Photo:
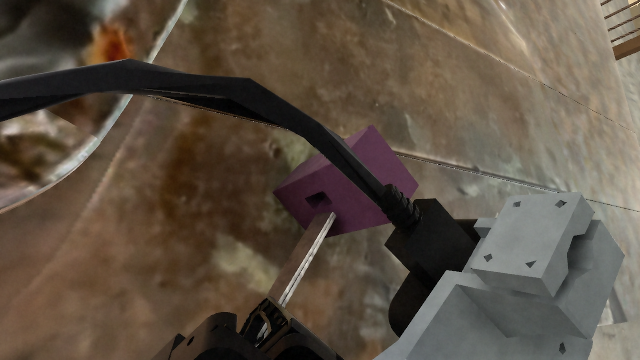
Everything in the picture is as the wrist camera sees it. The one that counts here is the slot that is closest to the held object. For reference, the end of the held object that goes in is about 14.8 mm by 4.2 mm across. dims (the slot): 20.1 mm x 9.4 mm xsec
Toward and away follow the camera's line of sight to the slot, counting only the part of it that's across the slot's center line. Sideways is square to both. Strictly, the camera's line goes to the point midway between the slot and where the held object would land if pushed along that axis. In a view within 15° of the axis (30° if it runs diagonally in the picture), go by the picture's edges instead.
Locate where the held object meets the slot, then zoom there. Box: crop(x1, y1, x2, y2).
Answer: crop(250, 180, 380, 310)
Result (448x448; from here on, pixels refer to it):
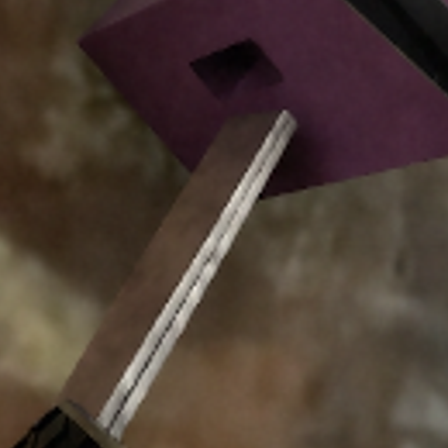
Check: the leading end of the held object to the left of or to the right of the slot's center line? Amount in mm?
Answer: 9 mm right
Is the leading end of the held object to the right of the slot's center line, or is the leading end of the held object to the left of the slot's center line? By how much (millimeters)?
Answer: 9 mm right
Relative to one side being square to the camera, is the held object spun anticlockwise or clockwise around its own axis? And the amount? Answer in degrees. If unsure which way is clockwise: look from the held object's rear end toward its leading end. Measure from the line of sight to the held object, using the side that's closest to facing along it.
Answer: 33 deg clockwise
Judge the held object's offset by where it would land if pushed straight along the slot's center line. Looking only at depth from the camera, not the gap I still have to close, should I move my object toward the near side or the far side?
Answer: Toward the near side.
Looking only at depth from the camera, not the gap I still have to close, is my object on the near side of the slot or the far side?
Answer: It's on the far side.
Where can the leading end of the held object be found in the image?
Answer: [263, 119]
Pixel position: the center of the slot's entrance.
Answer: [235, 71]
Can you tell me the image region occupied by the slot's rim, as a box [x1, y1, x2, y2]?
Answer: [186, 37, 287, 103]
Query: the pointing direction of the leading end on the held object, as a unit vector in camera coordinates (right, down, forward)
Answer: [0.45, -0.69, 0.57]
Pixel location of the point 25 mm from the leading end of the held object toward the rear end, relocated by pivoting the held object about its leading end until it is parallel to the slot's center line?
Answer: [179, 222]
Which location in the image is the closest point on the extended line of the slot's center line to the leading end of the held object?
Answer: [228, 79]
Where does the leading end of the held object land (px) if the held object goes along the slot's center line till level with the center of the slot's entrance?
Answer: [269, 111]
